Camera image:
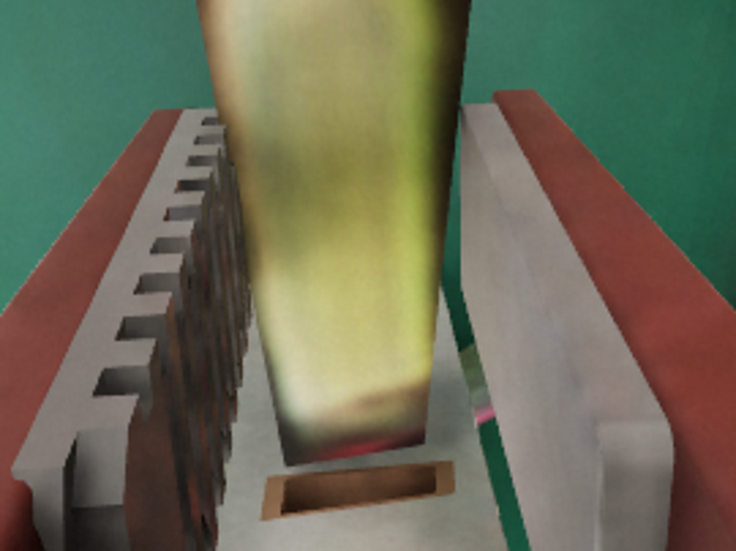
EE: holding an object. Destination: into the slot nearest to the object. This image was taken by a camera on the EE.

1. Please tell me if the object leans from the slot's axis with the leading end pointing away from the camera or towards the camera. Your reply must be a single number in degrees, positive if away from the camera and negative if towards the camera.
+21
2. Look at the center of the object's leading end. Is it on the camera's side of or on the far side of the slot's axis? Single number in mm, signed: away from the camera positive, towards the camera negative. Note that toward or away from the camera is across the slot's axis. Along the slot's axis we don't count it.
+3.9
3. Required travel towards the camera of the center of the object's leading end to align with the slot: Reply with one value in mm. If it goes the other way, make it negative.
+3.9
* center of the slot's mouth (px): (360, 489)
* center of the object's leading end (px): (355, 443)
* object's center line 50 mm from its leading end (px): (340, 185)
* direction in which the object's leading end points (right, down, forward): [0.01, 0.74, 0.67]
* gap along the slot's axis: 3.7 mm
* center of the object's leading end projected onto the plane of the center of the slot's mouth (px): (357, 465)
